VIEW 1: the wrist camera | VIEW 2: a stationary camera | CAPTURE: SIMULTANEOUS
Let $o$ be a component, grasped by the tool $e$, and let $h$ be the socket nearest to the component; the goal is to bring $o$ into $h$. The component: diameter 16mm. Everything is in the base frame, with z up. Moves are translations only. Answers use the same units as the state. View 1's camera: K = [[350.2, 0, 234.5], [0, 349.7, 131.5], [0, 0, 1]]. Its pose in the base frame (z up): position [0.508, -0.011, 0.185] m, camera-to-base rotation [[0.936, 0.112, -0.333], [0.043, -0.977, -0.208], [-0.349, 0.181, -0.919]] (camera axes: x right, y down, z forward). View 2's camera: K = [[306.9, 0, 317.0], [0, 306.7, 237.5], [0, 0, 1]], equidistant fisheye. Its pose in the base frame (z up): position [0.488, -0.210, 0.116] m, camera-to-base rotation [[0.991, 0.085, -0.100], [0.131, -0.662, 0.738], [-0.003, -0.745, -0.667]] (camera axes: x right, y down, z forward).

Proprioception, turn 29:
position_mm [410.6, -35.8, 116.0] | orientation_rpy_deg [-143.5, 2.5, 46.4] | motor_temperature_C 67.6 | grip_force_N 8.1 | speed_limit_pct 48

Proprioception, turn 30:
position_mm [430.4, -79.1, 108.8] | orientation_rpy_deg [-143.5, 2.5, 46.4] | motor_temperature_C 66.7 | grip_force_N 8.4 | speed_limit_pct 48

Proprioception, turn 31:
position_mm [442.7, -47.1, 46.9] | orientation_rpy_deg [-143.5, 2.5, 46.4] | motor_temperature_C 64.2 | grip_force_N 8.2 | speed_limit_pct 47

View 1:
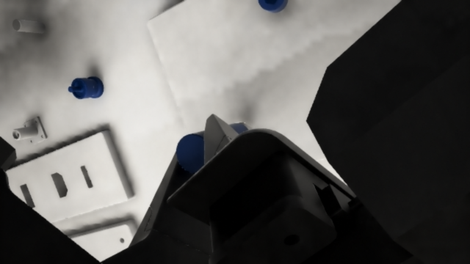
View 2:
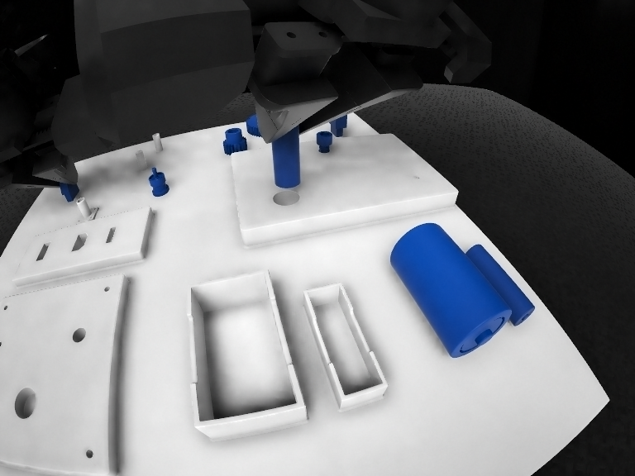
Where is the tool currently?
[442.7, -47.1, 46.9]
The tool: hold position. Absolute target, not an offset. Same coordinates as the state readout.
[442.7, -47.1, 46.9]
